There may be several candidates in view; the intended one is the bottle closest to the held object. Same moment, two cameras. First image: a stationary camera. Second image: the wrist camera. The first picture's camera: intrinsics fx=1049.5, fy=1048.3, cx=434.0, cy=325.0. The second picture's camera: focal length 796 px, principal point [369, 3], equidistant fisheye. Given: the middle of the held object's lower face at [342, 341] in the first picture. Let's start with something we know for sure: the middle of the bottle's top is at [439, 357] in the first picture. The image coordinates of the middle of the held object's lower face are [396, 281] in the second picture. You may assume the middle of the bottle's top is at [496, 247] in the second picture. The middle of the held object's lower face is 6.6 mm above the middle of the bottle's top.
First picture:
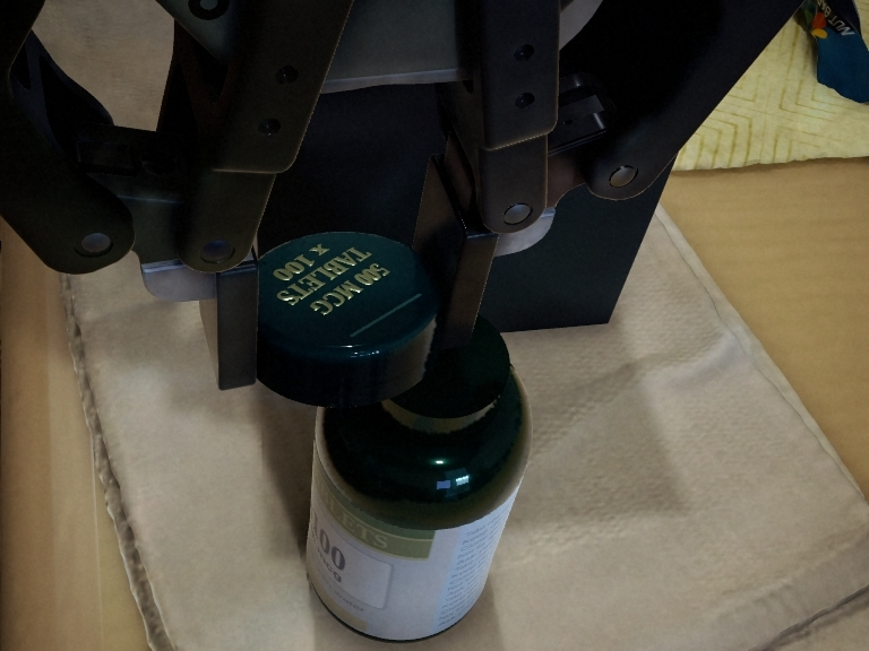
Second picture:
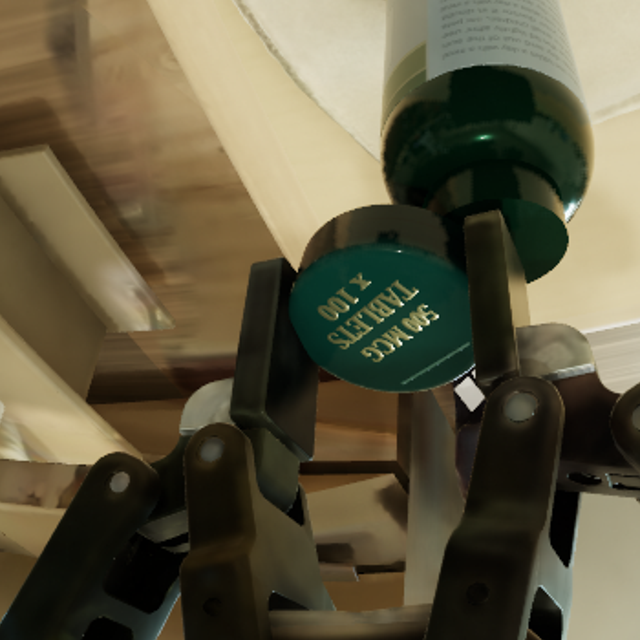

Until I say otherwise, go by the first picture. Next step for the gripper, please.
Swing the held object's tail end 6° right and 12° towards the camera, pivoting on its leading end. Shift the held object 20.2 mm right and 4.4 mm away from the camera. Then slide it straight on.
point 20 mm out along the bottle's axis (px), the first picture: [451, 298]
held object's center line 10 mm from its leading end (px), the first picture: [341, 302]
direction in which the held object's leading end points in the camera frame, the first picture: [-0.03, 0.77, 0.64]
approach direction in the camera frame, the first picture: [-0.12, 0.60, 0.79]
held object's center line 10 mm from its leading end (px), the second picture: [390, 313]
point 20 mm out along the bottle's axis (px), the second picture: [502, 326]
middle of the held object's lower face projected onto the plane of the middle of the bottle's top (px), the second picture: [397, 256]
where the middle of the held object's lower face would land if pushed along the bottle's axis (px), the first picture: [340, 359]

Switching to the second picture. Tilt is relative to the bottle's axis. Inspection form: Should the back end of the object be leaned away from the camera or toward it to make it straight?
The back end should be leaned 13° away from the camera.

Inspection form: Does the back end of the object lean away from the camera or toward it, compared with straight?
The back end leans 13° toward the camera.

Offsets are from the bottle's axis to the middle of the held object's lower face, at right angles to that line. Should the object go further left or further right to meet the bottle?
right

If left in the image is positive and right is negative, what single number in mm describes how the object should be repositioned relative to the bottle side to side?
-20.6 mm
